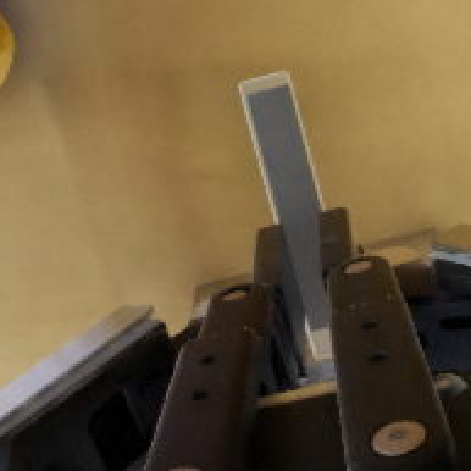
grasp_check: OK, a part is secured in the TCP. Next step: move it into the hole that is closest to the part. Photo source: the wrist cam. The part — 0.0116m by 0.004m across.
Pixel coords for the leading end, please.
(338, 353)
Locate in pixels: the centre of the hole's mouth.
(327, 370)
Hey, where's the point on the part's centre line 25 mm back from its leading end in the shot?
(311, 258)
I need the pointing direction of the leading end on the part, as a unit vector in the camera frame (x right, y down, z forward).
[0.24, 0.96, 0.17]
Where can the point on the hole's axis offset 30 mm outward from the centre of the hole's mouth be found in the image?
(295, 269)
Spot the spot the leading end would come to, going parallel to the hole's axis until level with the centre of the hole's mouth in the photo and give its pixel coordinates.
(342, 364)
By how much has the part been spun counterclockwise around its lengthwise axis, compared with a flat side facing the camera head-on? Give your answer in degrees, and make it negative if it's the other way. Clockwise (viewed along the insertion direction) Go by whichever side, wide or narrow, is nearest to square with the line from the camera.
-6.3
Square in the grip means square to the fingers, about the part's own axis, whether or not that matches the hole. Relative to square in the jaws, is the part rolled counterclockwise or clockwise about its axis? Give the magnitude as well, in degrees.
1.2 deg clockwise
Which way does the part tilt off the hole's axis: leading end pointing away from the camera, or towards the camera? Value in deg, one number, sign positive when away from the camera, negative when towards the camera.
-13.2
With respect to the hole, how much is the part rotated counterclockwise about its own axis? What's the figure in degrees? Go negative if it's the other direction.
-0.9
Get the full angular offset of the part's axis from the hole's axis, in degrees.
13.2
